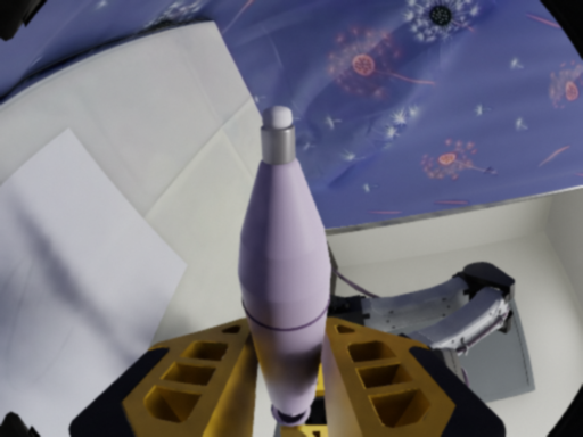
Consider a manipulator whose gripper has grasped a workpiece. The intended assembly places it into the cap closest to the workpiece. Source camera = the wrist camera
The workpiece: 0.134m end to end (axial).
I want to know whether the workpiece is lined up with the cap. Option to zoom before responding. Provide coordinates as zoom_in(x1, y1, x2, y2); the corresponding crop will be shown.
zoom_in(230, 317, 350, 437)
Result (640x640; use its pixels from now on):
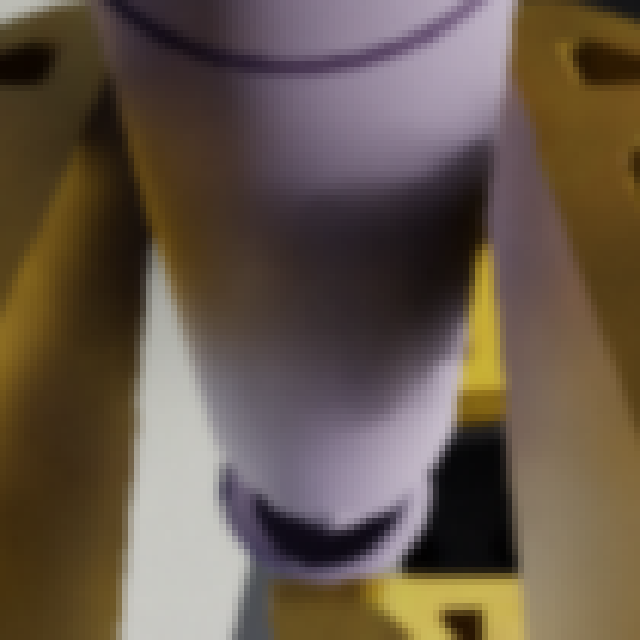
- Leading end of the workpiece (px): (334, 451)
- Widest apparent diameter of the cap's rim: 174 px
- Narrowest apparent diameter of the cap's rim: 160 px
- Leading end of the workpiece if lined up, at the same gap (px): (289, 472)
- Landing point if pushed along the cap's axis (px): (357, 466)
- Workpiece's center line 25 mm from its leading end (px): (328, 365)
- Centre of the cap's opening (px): (316, 486)
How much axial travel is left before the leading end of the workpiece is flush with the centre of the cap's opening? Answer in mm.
Can't tell exactly from nearly end-on: roughly 9 to 26 mm. A side view would help.
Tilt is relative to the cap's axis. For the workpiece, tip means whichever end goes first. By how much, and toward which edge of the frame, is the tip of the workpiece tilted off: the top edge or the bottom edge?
11° toward the bottom edge
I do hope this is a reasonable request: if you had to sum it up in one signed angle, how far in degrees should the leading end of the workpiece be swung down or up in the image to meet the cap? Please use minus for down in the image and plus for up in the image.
+11°
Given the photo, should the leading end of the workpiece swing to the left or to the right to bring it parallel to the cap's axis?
Right
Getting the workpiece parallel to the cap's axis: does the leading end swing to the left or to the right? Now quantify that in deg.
Right, 8 degrees
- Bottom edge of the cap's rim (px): (316, 567)
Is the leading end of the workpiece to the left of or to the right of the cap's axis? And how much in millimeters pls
Right, 4.3 mm
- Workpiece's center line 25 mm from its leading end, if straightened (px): (286, 418)
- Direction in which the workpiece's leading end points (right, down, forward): [0.02, 0.83, 0.56]
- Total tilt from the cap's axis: 13 degrees
